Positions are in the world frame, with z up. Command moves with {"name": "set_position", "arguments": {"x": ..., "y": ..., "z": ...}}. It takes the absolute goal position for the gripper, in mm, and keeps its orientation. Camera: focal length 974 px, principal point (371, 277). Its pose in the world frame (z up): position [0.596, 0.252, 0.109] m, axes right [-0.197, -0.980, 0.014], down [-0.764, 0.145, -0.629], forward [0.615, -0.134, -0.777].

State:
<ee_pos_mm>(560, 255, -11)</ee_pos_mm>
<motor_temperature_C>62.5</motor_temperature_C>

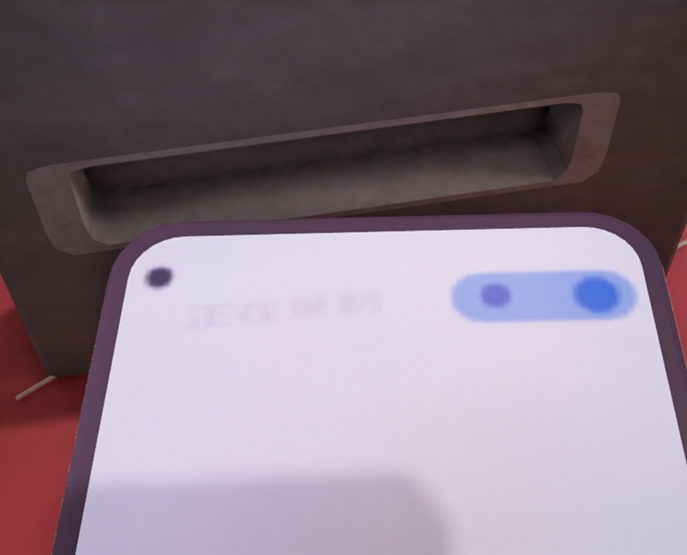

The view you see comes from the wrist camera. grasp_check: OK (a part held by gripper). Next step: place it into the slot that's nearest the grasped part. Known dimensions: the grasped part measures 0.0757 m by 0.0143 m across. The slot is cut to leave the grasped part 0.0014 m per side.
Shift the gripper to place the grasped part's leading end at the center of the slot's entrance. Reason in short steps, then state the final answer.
Now at (560, 255, -11)
Move by (15, 4, 0)
x: 560 + 15 = 575
y: 255 + 4 = 259
z: -11 + 0 = -11
Answer: {"name": "set_position", "arguments": {"x": 575, "y": 259, "z": -11}}
